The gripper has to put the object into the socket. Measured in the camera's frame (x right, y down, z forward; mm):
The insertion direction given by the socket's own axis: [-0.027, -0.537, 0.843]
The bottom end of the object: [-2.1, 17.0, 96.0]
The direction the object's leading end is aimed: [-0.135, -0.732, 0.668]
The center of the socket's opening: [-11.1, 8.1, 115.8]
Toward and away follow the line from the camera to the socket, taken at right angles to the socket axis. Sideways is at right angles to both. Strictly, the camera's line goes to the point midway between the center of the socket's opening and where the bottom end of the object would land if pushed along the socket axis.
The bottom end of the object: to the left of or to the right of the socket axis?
Right

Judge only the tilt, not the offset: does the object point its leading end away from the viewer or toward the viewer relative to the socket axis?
Toward

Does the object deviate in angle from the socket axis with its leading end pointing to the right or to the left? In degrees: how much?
Left, 7 deg

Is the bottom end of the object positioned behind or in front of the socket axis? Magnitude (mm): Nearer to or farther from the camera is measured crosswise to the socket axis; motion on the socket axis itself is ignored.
In front, 3.7 mm
